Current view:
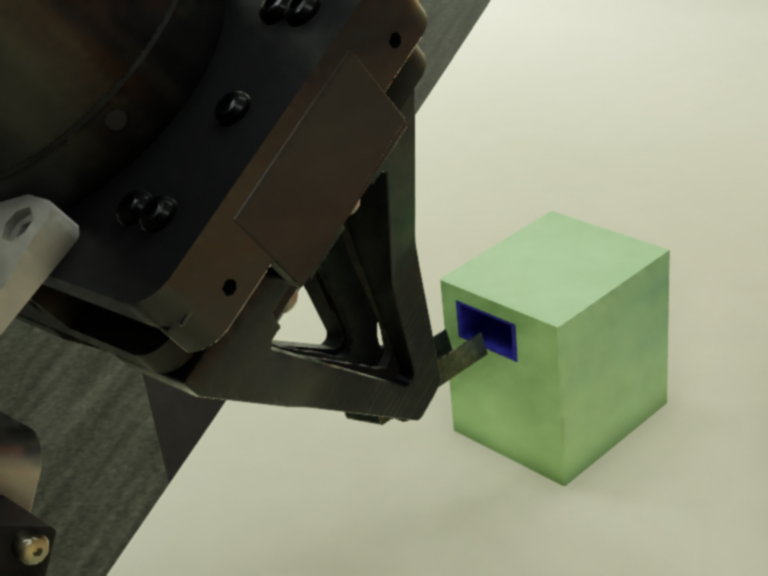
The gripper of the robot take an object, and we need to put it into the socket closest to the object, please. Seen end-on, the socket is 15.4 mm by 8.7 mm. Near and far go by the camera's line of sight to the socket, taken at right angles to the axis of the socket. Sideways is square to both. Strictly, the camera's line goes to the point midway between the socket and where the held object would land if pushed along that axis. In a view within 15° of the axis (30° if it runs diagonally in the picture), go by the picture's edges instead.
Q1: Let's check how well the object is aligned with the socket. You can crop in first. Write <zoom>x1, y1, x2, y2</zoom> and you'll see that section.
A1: <zoom>410, 250, 560, 400</zoom>
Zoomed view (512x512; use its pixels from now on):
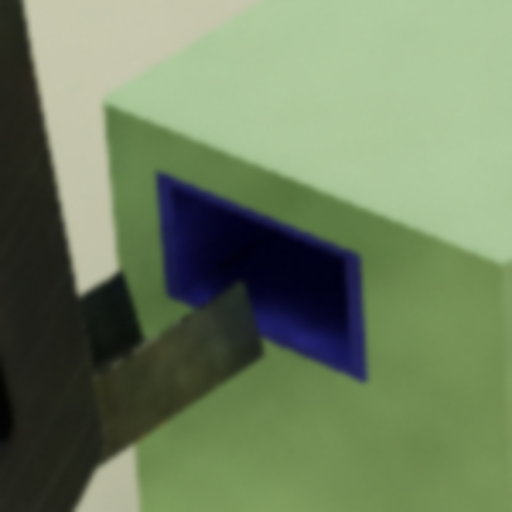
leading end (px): (191, 312)
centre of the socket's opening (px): (260, 276)
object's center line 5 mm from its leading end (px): (141, 345)
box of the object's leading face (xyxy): [118, 270, 266, 355]
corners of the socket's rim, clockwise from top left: (170, 185), (345, 258), (351, 368), (179, 293)
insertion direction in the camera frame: [0.71, -0.42, 0.57]
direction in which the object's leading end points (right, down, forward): [0.70, -0.41, 0.58]
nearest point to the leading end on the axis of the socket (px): (227, 297)
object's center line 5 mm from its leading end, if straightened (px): (141, 345)
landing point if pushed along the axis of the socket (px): (223, 291)

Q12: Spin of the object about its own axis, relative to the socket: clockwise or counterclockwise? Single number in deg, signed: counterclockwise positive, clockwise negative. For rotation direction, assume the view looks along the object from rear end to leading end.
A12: 17

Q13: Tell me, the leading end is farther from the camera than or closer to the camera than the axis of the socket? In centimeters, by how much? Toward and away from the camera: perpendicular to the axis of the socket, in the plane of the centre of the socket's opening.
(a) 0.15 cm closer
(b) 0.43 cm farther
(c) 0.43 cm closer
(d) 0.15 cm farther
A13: b

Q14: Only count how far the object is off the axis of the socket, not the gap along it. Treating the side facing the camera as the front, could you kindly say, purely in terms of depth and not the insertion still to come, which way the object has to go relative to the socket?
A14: Toward the front
